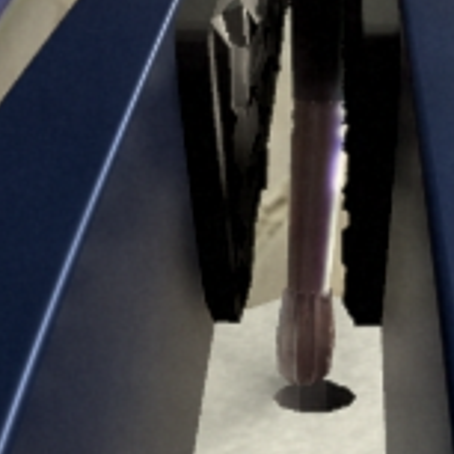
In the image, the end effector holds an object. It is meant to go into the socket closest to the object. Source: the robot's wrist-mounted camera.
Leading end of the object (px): (304, 381)
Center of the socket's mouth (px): (314, 395)
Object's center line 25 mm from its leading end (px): (305, 237)
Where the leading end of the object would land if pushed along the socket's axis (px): (304, 386)
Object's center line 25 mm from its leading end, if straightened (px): (304, 243)
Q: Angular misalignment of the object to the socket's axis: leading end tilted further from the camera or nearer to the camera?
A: Nearer
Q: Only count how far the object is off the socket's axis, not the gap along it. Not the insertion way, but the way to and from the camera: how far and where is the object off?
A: 2.1 mm too far from the camera
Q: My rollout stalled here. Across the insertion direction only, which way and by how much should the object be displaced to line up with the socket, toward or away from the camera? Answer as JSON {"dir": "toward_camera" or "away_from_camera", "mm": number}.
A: {"dir": "toward_camera", "mm": 2.1}
